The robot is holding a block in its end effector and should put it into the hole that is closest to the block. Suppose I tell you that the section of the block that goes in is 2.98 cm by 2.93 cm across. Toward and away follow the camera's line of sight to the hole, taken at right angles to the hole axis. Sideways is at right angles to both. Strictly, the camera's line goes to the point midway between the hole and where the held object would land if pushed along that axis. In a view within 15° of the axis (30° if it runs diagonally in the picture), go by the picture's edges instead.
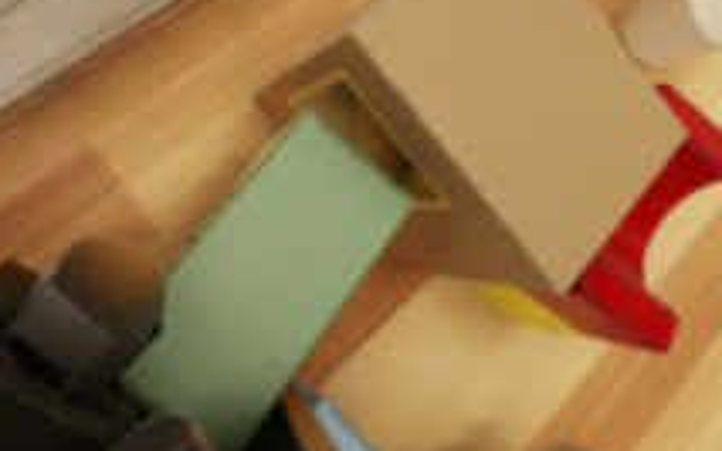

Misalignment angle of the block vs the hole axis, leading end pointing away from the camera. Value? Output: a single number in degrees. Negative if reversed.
0

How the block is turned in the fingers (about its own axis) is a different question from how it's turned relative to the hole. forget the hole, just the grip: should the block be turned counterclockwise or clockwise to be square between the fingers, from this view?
clockwise

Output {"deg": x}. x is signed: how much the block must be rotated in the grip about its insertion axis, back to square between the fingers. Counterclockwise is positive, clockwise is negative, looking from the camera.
{"deg": -6}

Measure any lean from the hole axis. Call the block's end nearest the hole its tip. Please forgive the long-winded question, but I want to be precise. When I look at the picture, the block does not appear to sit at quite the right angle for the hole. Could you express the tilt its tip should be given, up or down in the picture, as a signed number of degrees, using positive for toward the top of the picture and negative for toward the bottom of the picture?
-7°

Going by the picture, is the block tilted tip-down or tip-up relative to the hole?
tip-up

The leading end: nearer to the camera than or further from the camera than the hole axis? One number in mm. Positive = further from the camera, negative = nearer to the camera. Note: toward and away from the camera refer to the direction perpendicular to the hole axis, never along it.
-2.7
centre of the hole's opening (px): (362, 147)
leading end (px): (343, 163)
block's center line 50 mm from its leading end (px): (189, 356)
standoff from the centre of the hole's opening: 6.8 mm
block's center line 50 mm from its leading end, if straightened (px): (165, 334)
